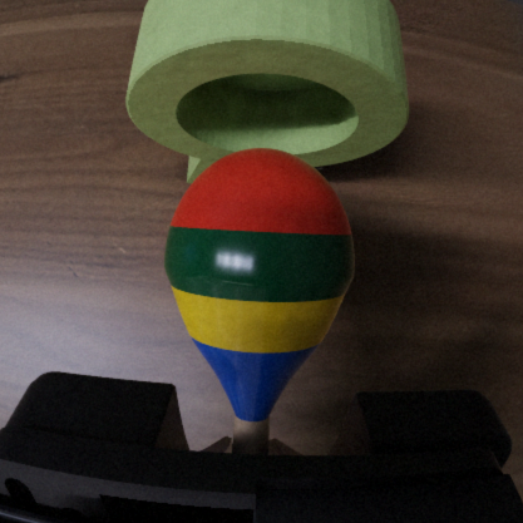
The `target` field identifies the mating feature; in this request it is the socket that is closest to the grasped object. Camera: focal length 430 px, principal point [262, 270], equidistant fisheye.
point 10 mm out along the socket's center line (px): [265, 148]
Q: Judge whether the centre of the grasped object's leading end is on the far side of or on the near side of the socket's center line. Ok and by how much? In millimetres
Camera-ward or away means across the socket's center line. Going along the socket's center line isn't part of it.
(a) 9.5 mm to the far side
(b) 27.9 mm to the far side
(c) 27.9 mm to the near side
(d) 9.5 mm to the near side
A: d
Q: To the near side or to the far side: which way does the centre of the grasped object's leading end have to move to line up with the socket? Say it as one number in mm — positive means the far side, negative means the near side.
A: 9.5
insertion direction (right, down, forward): [0.04, -0.99, 0.11]
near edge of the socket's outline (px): [269, 73]
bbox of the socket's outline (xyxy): [175, 73, 357, 155]
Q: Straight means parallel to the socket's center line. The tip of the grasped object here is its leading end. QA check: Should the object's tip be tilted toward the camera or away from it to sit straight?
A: The tip should be tilted 13° away from the camera.
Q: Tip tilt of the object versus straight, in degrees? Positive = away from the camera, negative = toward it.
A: -13°
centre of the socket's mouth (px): [266, 121]
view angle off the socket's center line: 64 deg
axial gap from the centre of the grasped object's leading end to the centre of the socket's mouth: 14.3 mm
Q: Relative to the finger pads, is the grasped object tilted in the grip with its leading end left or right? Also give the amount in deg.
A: 0 deg
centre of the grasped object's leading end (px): [265, 149]
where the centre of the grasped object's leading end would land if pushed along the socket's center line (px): [267, 109]
